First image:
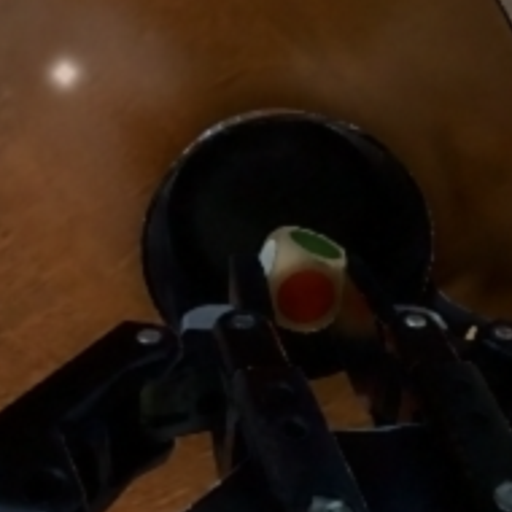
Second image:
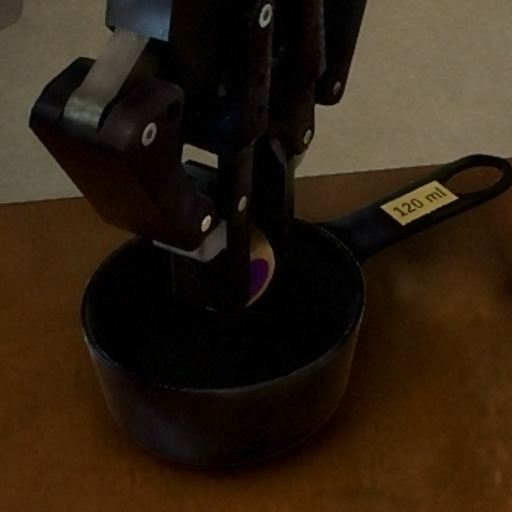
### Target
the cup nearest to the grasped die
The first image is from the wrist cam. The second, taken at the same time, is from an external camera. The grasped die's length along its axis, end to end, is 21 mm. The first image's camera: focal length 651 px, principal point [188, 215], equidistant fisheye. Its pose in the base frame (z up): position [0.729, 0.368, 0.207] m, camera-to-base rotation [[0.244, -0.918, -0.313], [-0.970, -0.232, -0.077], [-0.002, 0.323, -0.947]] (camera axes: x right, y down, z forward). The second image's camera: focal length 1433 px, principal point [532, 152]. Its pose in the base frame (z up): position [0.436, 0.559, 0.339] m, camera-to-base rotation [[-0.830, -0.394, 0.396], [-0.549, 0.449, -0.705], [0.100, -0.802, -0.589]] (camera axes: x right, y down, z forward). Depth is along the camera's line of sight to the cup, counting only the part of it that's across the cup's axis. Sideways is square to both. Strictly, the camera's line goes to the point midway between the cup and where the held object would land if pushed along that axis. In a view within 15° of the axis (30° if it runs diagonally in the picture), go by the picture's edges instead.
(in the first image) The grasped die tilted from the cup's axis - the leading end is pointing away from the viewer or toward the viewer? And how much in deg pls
1° toward

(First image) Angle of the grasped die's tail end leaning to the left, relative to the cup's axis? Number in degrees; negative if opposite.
+1

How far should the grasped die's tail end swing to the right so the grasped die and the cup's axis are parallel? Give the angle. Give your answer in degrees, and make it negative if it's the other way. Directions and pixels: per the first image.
+1
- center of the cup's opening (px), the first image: [291, 258]
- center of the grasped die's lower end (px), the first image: [293, 261]
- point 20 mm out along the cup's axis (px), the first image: [303, 288]
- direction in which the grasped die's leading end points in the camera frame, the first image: [0.01, -0.34, 0.94]
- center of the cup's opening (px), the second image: [224, 294]
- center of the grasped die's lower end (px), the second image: [226, 289]
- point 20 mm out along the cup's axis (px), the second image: [223, 243]
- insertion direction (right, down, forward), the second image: [-0.10, 0.80, 0.59]
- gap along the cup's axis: 2 mm
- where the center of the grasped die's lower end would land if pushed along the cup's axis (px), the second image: [226, 293]
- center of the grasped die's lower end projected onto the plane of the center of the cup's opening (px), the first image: [292, 259]

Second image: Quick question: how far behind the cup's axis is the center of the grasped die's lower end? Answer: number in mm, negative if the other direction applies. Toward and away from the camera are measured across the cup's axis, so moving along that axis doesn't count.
0
